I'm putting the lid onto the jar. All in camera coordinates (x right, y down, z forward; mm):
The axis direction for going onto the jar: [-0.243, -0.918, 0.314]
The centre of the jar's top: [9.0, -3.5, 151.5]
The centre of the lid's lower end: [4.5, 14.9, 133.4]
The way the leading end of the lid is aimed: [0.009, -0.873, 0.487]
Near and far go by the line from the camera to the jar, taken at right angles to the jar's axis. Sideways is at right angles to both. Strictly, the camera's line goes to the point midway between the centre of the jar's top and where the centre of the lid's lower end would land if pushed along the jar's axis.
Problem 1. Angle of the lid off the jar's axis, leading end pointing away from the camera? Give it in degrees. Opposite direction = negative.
12
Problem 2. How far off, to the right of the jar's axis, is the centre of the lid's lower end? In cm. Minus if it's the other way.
-0.9
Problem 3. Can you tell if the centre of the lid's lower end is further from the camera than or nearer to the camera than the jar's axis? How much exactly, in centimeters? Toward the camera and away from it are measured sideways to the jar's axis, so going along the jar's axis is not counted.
nearer, 1.2 cm
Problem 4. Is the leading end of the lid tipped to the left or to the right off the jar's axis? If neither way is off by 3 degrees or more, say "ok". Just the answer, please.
right
